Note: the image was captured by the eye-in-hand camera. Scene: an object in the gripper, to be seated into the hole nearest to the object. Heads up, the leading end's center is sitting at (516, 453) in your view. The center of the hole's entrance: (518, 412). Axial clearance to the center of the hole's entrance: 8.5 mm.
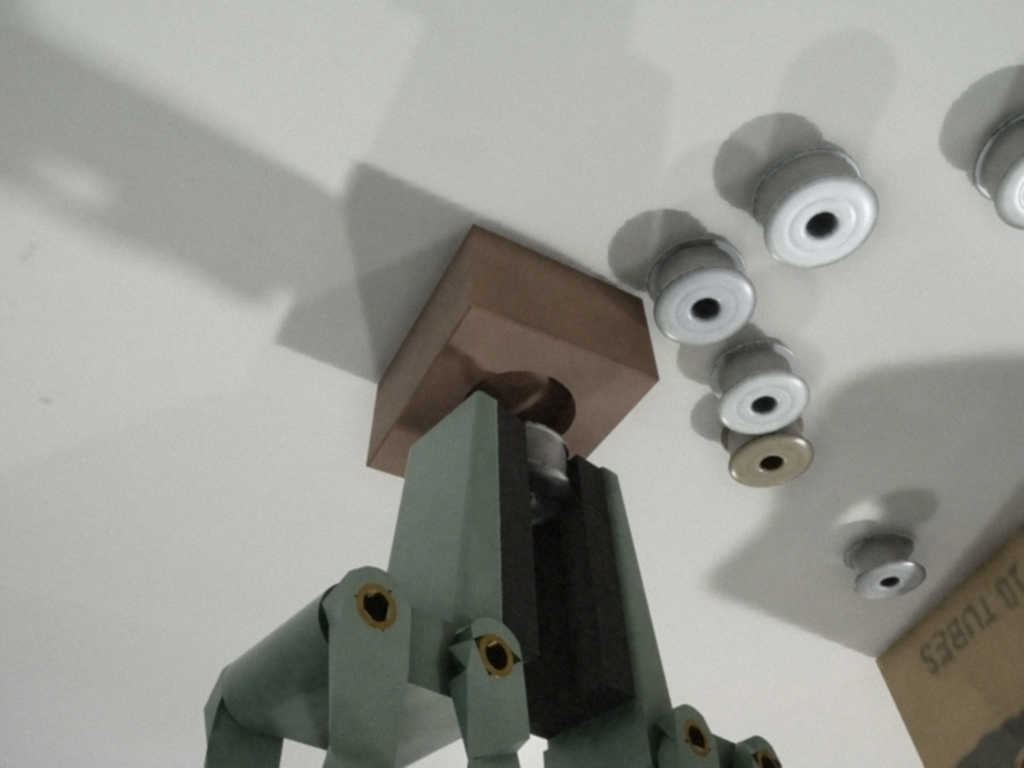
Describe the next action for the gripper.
Move the object 0.4 cm toward the viewer. Then guide it straight in.
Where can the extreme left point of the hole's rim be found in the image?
(461, 414)
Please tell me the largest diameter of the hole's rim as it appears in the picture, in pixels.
115 px
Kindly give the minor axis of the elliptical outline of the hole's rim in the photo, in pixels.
79 px
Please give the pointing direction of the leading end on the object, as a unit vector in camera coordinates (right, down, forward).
[-0.02, -0.70, 0.71]
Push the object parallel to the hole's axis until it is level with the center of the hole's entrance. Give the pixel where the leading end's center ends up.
(515, 423)
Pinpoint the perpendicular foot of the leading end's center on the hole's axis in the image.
(519, 442)
